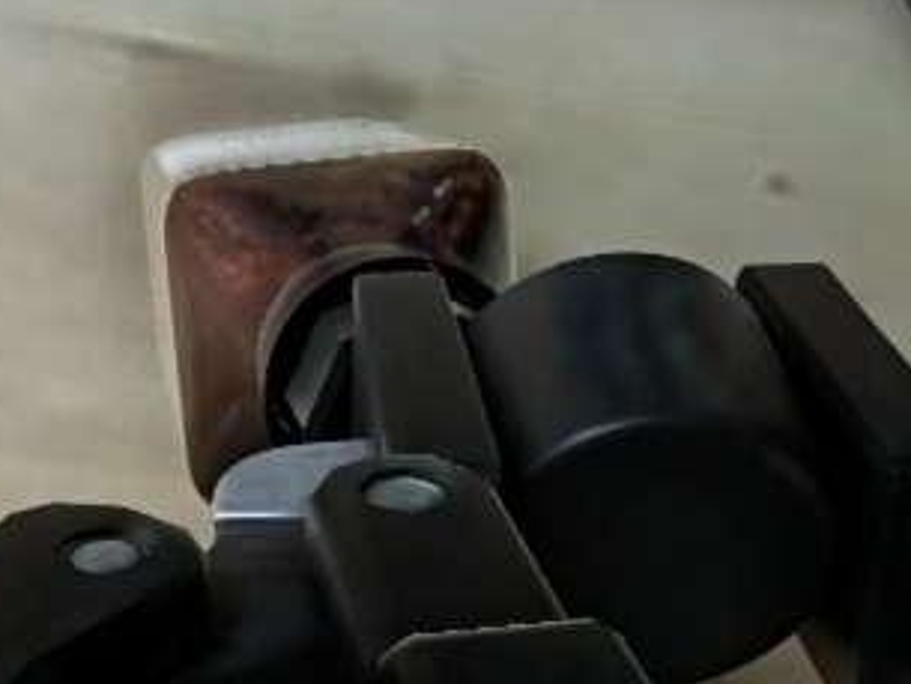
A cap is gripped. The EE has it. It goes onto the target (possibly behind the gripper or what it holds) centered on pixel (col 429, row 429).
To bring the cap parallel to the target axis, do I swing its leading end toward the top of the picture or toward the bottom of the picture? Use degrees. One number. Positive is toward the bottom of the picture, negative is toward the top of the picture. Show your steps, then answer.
Leading end at (604, 388)
20 mm back along its center line: (658, 564)
If it were straight, that would be at (678, 441)
The difference has a component of 131.4 px toward the bottom of the picture
At about 14.05 px/mm, that's 131.4 / 14.05 = 9.4 mm
Its back end leans asin(9.4 / 20) = 28° that way, so its leading end points toward the top of the picture
=> 28
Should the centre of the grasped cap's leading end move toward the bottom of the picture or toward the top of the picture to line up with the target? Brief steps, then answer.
Leading end at (604, 388), target at (429, 429)
Gap along the axis ≈ 14.7 mm
Pushed straight on, it lands at (560, 357)
Its miss has a component of 70.3 px toward the top of the picture
Scale that way ≈ 11.49 px/mm
Offset = 70.3 / 11.49 = 6.1 mm
=> Down
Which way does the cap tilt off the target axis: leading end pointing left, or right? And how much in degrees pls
Right, 1°
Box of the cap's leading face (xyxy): [438, 252, 770, 512]
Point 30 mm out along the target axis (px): (501, 513)
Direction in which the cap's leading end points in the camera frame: [-0.03, -0.59, 0.81]
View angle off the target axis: 15°
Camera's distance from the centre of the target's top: 17.5 cm
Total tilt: 28°
